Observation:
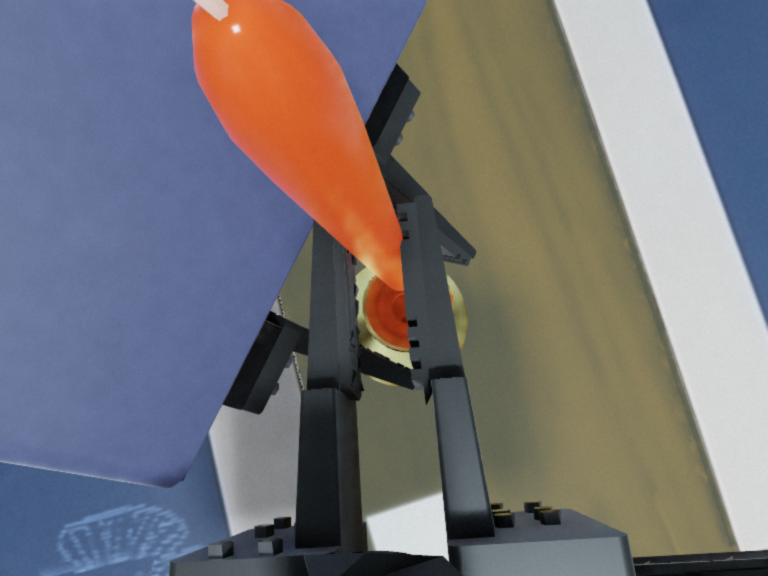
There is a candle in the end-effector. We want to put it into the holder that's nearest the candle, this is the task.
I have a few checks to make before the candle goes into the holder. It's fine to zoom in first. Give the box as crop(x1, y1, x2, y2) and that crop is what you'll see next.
crop(310, 150, 530, 370)
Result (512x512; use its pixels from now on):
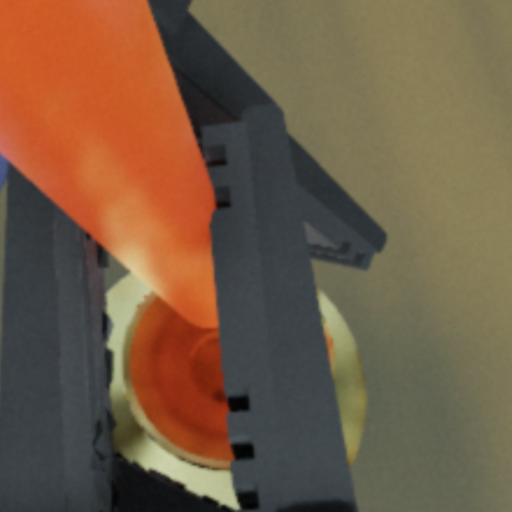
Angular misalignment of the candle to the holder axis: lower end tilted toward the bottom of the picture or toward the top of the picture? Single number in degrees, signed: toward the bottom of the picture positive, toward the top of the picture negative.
-4.6
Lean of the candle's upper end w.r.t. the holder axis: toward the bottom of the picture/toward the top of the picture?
down
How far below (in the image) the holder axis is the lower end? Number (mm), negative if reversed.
-10.7
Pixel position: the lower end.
(209, 292)
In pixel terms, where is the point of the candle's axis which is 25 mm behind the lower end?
(199, 276)
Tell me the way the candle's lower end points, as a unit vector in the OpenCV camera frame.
[0.09, 0.06, 0.99]
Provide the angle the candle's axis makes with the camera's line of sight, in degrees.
6.1
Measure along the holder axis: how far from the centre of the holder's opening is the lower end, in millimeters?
Unclear when looking along the axis: roughly 0 to 7 mm. A look from the side would settle it.
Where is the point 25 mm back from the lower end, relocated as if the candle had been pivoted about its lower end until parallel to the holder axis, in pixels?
(214, 262)
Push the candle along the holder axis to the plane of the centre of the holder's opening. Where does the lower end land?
(208, 297)
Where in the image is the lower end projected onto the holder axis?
(229, 359)
